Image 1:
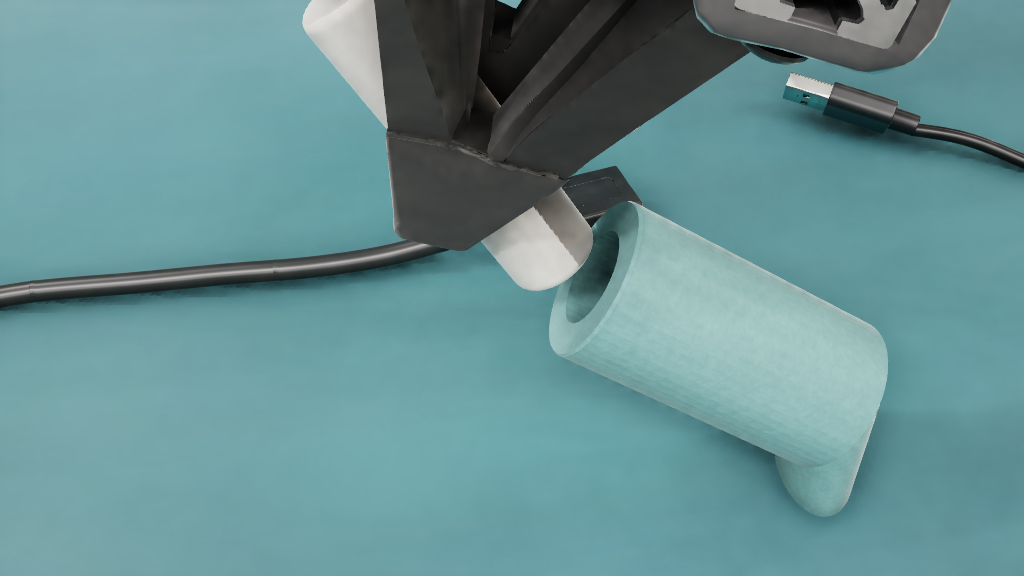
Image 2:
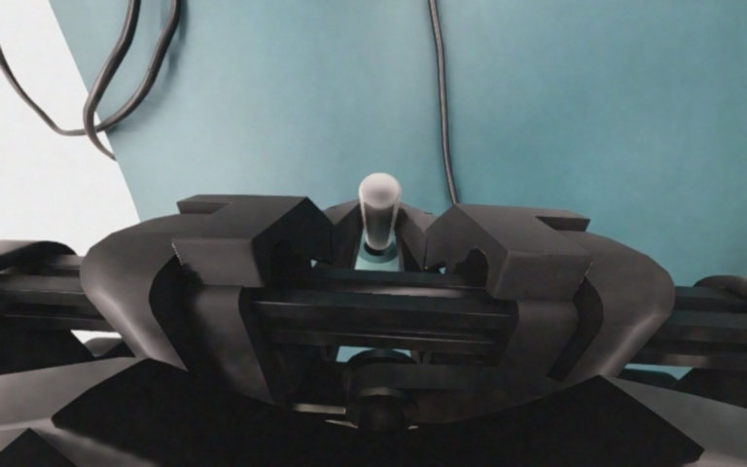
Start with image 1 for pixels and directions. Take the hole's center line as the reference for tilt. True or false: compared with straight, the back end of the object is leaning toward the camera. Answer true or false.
true
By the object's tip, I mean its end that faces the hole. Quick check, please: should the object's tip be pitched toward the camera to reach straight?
Yes
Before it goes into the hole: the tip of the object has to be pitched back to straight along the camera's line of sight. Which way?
Toward the lens
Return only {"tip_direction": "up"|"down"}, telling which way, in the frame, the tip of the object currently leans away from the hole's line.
{"tip_direction": "down"}
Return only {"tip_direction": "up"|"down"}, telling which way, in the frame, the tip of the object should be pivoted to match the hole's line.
{"tip_direction": "up"}
